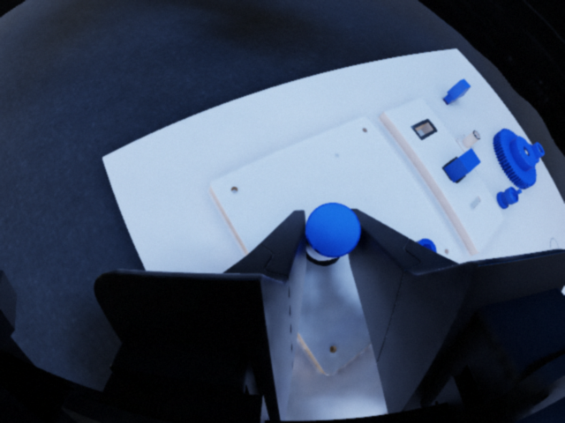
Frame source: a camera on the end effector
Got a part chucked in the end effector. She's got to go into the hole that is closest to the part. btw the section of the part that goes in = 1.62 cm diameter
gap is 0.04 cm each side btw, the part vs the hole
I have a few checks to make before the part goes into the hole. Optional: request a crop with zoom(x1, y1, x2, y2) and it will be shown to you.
zoom(260, 140, 420, 300)
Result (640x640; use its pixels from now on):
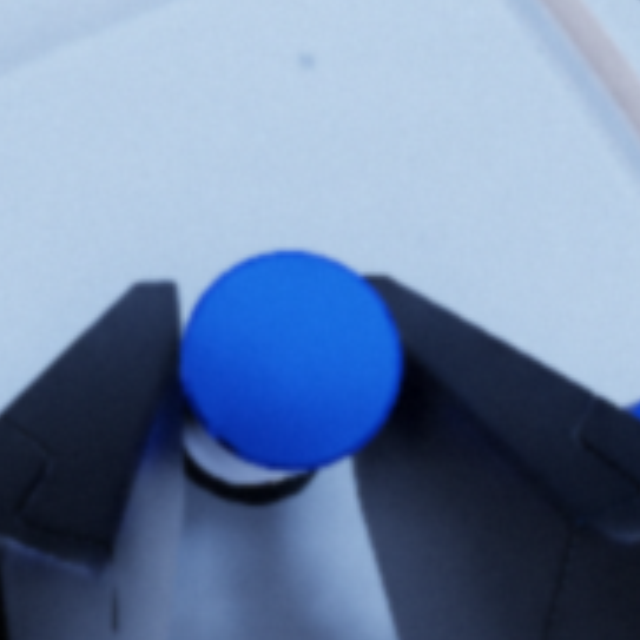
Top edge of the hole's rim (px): [246, 349]
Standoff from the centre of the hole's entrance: 7.1 mm
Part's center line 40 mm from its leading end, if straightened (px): [398, 301]
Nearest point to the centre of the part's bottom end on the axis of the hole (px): [269, 403]
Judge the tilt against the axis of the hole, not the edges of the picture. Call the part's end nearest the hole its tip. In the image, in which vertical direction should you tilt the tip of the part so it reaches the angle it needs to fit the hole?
Down
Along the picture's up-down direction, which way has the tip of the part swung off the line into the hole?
Upward
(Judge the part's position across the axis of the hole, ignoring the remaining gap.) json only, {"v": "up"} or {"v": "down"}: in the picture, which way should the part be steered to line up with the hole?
{"v": "up"}
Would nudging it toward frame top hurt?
No
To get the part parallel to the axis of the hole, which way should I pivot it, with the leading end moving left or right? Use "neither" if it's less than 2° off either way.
Left
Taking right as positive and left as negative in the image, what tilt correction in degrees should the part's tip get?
-15°
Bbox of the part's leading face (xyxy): [177, 345, 316, 483]
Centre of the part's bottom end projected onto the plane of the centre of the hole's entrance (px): [228, 427]
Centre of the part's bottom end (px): [247, 414]
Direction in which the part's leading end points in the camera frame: [0.08, 0.19, 0.98]
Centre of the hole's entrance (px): [249, 417]
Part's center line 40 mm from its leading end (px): [278, 373]
